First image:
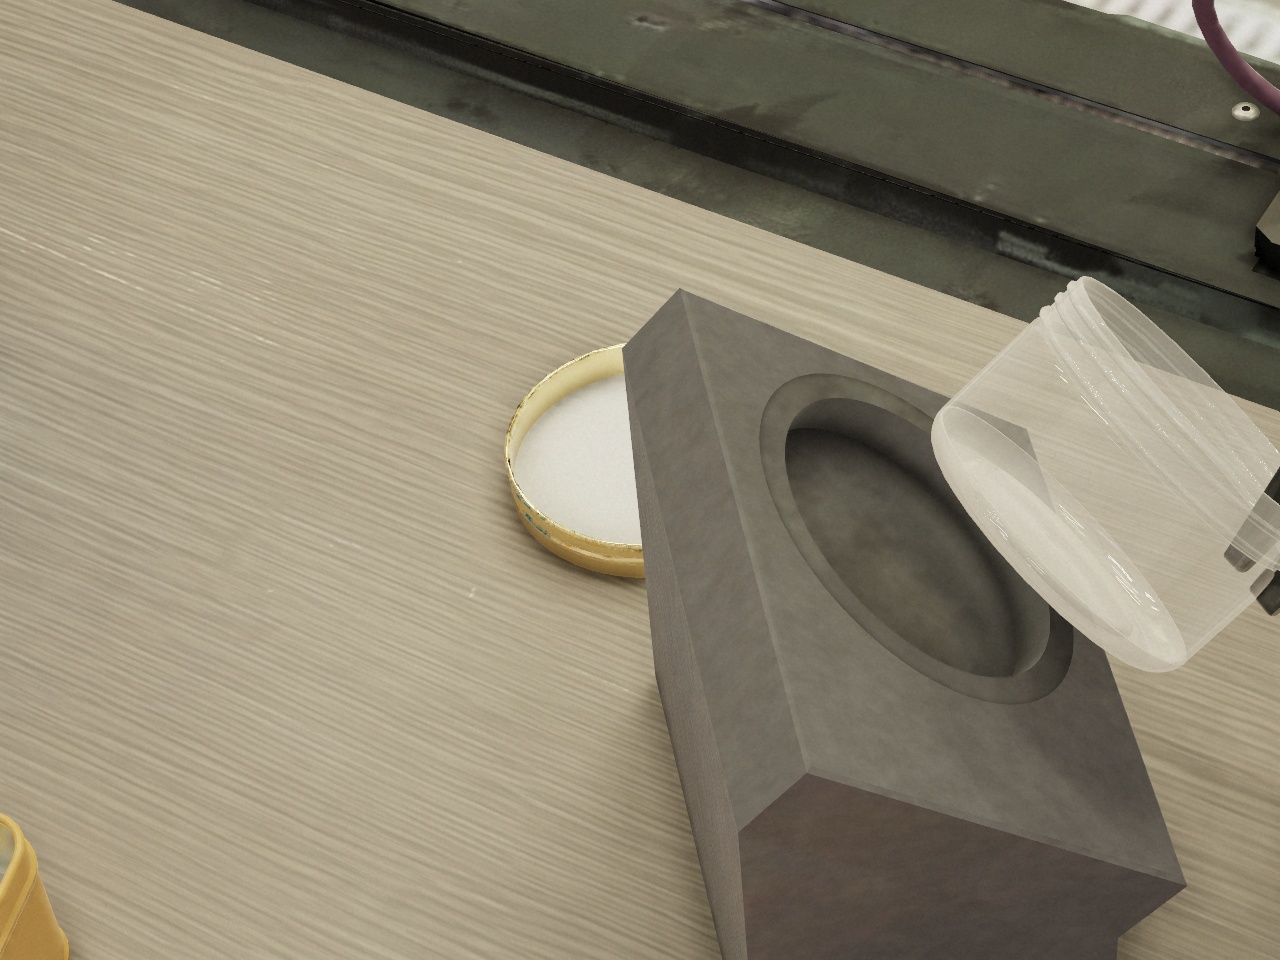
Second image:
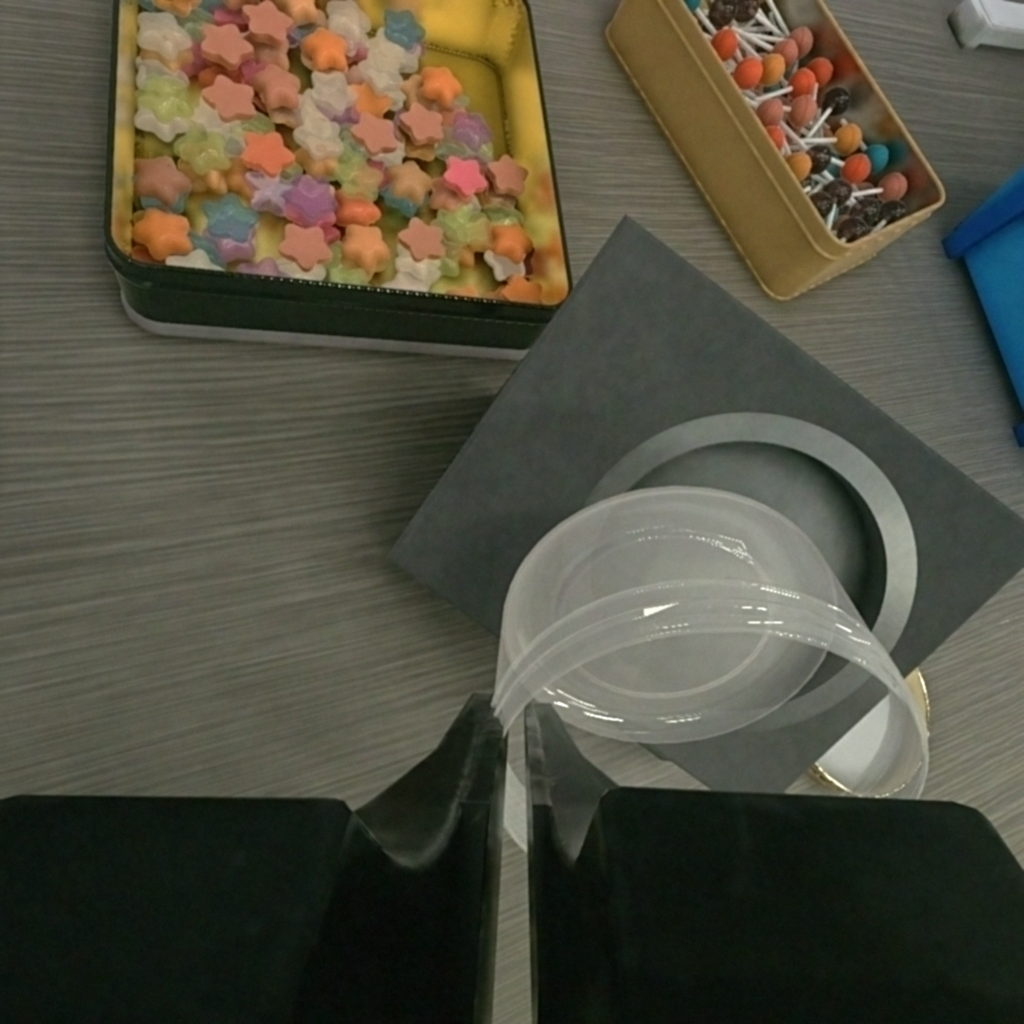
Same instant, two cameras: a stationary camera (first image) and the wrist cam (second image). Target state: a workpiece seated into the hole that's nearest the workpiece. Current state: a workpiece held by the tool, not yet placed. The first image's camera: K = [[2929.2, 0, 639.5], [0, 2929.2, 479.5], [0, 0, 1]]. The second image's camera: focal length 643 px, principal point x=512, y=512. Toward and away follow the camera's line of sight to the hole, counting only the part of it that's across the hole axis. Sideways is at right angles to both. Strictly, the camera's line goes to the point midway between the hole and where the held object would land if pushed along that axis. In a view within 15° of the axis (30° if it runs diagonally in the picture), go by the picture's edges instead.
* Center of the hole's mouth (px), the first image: x=920, y=534
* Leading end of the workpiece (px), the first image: x=1041, y=553
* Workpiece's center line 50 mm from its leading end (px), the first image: x=1198, y=408
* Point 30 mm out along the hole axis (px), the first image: x=1002, y=459
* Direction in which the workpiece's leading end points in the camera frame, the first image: [-0.68, 0.67, 0.28]
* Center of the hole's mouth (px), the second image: x=733, y=583
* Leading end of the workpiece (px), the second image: x=661, y=614
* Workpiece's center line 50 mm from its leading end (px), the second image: x=697, y=781
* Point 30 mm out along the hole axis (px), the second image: x=759, y=627
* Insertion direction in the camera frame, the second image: [0.12, -0.25, 0.96]
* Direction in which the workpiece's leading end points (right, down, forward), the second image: [0.06, -0.51, 0.86]
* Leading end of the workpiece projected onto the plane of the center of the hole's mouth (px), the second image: x=653, y=583
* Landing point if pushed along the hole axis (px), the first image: x=980, y=606
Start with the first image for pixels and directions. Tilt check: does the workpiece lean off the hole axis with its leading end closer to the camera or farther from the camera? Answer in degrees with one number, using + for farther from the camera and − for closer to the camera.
-16.6
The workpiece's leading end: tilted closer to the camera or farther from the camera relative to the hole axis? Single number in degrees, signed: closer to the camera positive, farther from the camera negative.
16.6
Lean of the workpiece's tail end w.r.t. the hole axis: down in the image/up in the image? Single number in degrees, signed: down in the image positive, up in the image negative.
-1.3
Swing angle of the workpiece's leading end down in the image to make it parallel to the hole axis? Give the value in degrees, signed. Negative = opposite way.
-1.3
